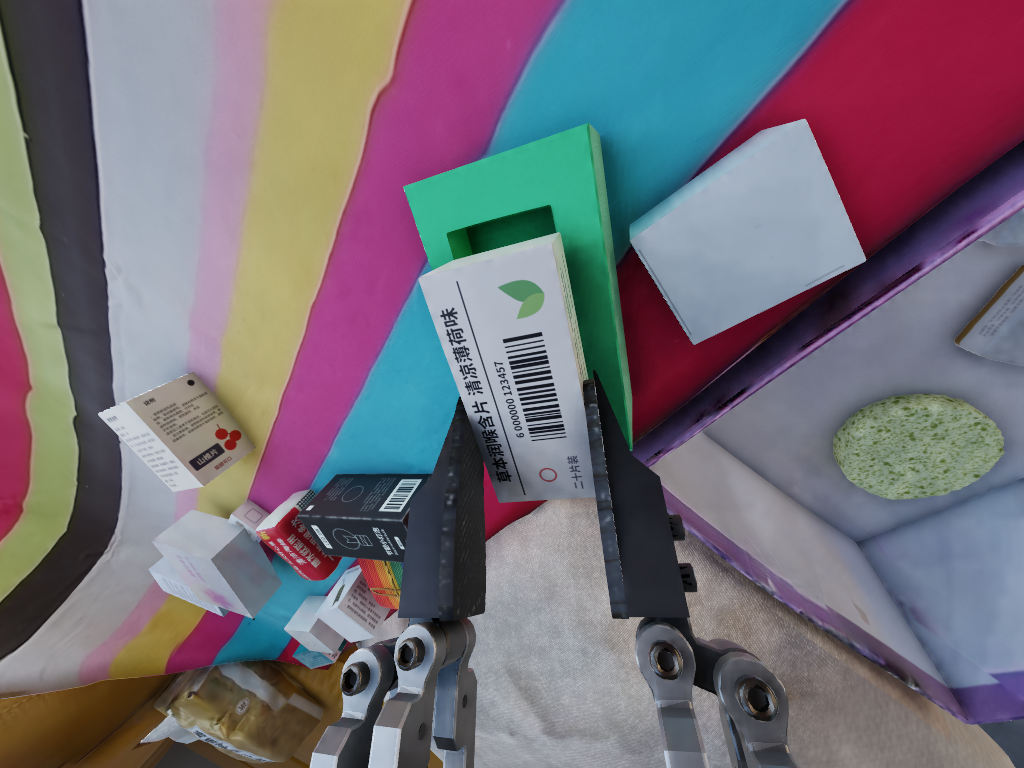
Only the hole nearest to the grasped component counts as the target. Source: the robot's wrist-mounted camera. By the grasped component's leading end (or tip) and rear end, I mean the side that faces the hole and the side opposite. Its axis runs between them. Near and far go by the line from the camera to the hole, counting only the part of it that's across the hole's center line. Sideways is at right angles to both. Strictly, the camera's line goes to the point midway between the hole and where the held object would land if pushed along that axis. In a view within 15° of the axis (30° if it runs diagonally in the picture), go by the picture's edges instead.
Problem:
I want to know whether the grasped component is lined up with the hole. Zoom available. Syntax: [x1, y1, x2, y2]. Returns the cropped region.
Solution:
[230, 170, 730, 670]
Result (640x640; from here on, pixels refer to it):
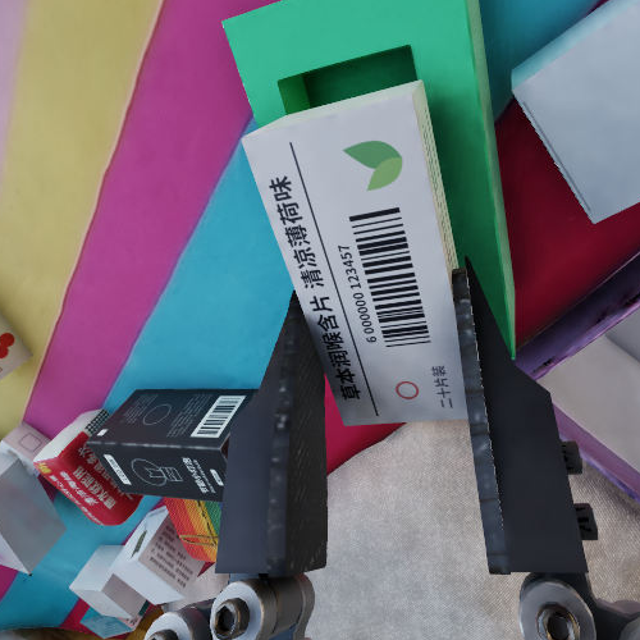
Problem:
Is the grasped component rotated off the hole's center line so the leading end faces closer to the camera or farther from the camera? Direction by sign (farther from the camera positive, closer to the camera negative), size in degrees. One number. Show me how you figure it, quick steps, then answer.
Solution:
Leading end at (388, 243)
20 mm back along its center line: (376, 280)
If it were straight, that would be at (368, 283)
The difference has a component of 6.1 px closer to the camera
At about 3.71 px/mm, that's 6.1 / 3.71 = 1.6 mm
Its rear end leans asin(1.6 / 20) = 5° that way, so its leading end points farther from the camera
Answer: 5
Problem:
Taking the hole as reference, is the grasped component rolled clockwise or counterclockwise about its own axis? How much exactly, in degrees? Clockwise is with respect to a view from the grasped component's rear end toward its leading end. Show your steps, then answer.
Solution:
Across its leading end, its midline runs from (328, 253) to (452, 232)
Matched to the hole, that would run from (328, 253) to (453, 233)
So it's rolled about 1° counterclockwise
Answer: 1° counterclockwise
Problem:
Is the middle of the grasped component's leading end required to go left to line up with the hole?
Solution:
yes
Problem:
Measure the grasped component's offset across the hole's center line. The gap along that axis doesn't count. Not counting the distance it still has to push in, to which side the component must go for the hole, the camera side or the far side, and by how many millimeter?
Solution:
To the camera side, 3.3 mm.
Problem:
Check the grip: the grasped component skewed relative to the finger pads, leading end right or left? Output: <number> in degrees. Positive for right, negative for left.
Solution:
2
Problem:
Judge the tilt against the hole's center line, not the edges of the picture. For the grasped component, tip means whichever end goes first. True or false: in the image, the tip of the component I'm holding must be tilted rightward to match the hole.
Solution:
True
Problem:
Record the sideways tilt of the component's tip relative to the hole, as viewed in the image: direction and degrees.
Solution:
Left, 3°
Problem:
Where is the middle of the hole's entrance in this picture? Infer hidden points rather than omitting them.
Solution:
(376, 210)
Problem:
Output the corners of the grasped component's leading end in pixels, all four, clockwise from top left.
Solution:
(284, 115), (423, 78), (475, 351), (362, 362)
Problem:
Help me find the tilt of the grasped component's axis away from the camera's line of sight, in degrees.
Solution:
25
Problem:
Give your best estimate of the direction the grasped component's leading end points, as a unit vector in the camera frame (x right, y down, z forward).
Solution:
[0.19, -0.46, 0.87]
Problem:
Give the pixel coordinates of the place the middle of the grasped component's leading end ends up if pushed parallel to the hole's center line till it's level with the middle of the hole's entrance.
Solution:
(393, 233)
